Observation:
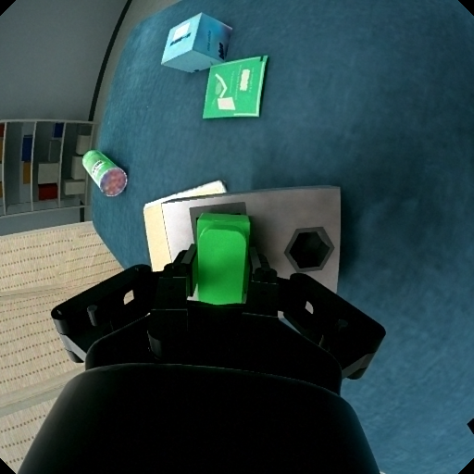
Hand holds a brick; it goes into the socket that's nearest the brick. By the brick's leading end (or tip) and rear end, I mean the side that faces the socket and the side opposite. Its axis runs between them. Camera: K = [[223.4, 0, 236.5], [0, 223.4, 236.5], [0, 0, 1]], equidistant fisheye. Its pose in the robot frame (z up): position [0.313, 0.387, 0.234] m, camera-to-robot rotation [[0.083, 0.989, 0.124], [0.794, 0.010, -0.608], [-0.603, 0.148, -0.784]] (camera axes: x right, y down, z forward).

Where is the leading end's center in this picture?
(222, 256)
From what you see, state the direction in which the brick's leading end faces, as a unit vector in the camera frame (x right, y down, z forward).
[-0.03, -0.28, 0.96]
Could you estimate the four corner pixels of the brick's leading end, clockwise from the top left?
(202, 212), (247, 215), (241, 295), (201, 292)
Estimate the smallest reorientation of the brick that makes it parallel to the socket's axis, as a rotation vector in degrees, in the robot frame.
[4, -1, 0]
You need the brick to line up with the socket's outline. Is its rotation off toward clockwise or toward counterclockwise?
It's off toward clockwise.
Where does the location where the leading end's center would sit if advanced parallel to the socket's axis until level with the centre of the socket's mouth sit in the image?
(223, 255)
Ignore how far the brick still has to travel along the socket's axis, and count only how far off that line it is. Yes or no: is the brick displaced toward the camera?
Yes
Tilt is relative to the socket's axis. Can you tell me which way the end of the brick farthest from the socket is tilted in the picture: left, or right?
Right
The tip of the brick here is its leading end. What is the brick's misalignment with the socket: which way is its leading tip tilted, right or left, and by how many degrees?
Left, 4 degrees
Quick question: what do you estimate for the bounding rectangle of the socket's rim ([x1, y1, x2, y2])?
[195, 213, 248, 295]
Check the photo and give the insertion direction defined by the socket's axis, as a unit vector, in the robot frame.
[-0.15, -0.55, -0.82]
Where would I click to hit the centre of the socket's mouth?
(223, 257)
